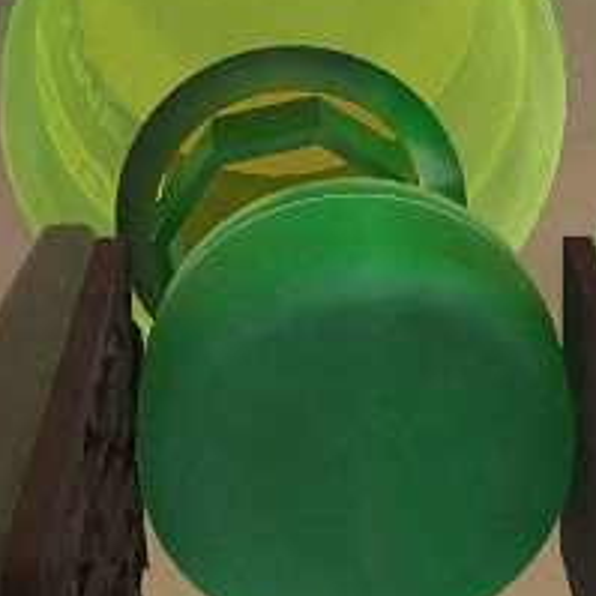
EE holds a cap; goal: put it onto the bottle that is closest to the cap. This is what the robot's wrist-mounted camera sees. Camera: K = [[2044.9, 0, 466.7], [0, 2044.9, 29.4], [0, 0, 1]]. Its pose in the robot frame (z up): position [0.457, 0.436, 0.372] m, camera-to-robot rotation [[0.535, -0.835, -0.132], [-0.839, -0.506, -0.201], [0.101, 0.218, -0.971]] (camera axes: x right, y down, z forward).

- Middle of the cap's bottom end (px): (351, 361)
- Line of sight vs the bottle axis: 19 degrees
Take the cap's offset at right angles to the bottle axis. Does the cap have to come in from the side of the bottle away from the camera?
No
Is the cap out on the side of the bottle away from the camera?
No
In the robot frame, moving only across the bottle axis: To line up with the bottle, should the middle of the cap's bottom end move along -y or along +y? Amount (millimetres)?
+y, 2.1 mm
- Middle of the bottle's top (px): (294, 266)
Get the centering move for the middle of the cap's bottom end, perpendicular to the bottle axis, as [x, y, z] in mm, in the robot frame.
[-3.5, 2.1, 0.0]
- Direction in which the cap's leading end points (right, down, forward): [-0.09, -0.31, 0.95]
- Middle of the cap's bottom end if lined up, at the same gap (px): (301, 387)
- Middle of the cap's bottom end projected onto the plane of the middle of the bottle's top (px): (336, 244)
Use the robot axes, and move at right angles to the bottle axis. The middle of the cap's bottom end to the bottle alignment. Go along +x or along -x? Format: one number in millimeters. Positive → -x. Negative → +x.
+3.5
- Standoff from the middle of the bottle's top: 26.7 mm
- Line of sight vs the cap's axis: 27 degrees
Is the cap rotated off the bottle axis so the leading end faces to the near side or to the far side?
Near side
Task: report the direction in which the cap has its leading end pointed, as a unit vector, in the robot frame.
[0.09, 0.04, -1.00]
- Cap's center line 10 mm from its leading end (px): (356, 429)
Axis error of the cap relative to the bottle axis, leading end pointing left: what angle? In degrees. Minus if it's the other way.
-1
